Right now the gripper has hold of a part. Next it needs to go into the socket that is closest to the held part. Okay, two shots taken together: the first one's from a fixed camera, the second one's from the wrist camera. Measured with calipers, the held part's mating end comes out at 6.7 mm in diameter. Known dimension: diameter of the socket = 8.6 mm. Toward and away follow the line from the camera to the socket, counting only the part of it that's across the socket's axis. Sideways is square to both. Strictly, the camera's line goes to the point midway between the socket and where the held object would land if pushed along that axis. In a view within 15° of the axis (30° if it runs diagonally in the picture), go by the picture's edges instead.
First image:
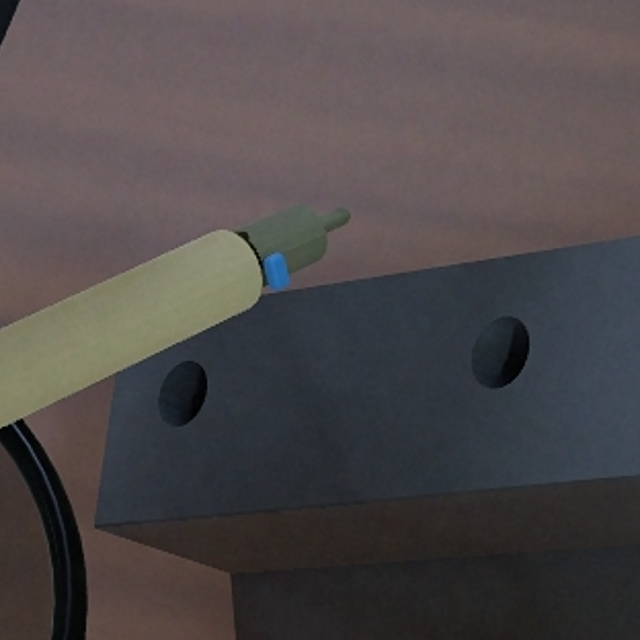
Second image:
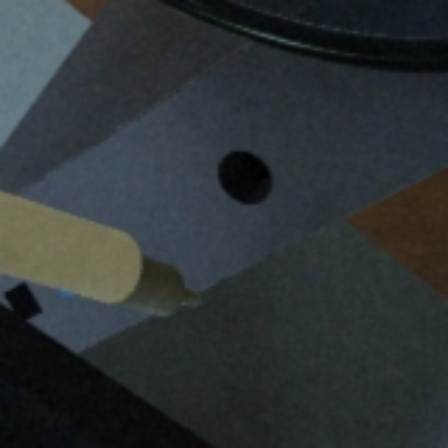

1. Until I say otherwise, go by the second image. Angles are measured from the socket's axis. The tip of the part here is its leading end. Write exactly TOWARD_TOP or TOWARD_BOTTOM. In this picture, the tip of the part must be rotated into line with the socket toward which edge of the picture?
TOWARD_TOP
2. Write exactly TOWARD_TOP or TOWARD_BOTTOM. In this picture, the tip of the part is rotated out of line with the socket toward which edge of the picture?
TOWARD_BOTTOM
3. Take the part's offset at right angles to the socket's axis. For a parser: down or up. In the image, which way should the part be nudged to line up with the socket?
up
